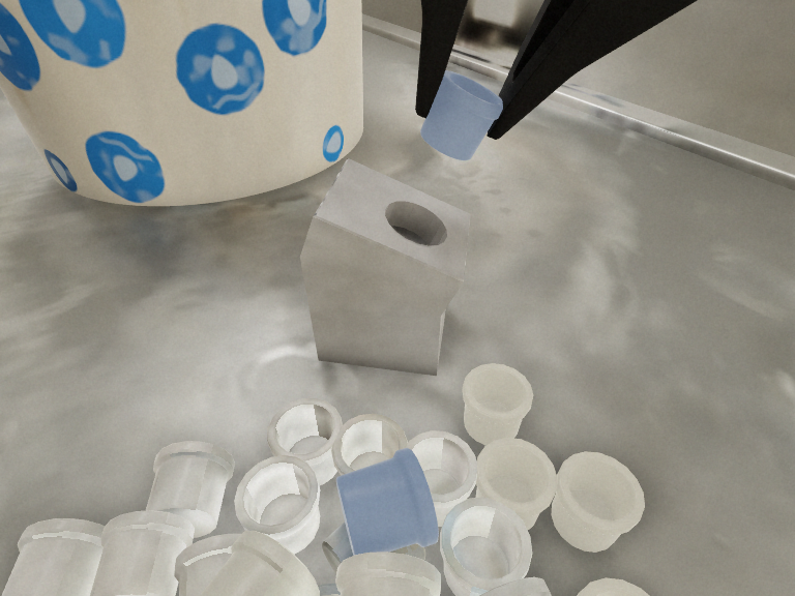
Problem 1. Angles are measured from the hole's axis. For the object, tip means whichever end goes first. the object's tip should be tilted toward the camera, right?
no

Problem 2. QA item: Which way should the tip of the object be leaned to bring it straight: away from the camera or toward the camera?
The tip should be leaned 5° away from the camera.

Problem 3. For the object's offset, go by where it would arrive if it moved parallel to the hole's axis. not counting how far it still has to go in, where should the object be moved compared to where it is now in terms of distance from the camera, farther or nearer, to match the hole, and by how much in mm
nearer, 9 mm

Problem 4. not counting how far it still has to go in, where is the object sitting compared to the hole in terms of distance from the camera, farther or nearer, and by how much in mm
farther, 9 mm

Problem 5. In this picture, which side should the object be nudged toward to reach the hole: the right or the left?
It should be nudged toward the right.
